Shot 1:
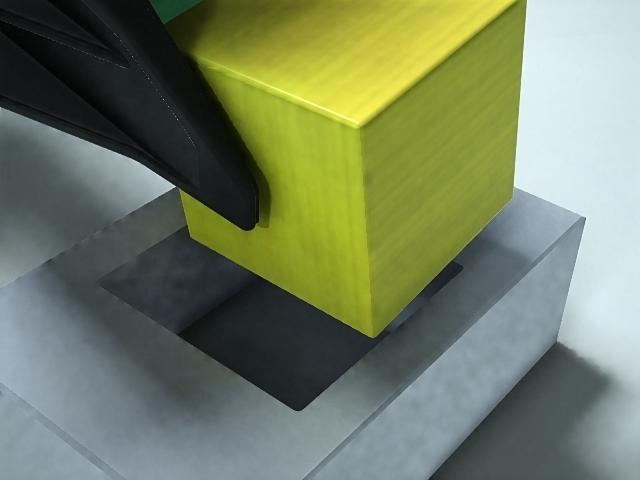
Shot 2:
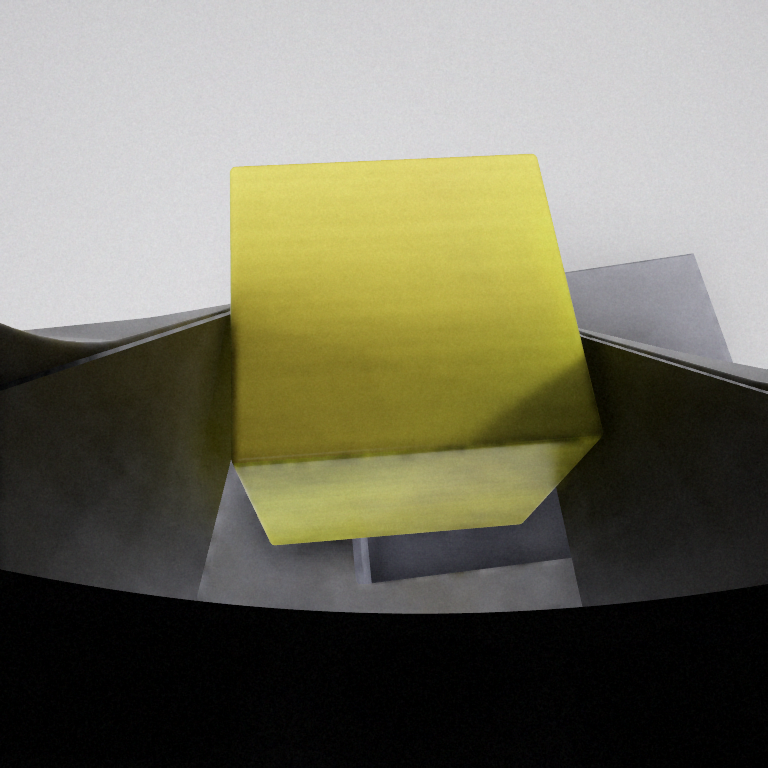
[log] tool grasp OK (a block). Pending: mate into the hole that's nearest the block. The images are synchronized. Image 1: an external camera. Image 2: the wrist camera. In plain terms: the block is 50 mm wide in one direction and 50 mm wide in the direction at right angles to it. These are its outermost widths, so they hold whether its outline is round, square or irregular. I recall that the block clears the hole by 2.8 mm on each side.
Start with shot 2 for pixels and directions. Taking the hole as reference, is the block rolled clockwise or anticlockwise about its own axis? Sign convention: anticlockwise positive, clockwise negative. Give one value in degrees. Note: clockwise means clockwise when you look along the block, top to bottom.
-1
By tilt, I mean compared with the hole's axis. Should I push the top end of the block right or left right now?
Left
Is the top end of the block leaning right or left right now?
Right
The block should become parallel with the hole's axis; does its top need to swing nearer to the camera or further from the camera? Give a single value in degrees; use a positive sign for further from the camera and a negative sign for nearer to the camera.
1
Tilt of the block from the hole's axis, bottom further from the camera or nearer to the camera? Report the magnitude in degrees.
Further, 1°
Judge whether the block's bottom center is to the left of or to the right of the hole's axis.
Left
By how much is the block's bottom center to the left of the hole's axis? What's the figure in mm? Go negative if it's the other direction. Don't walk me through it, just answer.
17.4
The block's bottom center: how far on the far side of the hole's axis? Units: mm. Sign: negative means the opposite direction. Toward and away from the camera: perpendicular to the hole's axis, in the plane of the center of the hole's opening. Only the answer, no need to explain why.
4.2
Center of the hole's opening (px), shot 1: (283, 274)
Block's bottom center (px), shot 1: (352, 218)
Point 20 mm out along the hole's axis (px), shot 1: (284, 196)
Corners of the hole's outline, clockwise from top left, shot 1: (93, 282), (272, 172), (465, 267), (298, 413)
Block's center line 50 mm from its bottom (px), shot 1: (335, 12)
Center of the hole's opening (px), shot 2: (471, 437)
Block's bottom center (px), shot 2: (386, 417)
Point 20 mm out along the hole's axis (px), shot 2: (472, 400)
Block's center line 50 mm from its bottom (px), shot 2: (402, 289)
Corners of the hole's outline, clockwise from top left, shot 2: (335, 344), (572, 309), (634, 549), (356, 585)
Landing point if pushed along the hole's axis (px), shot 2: (389, 430)
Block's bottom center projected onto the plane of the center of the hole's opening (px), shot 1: (350, 245)
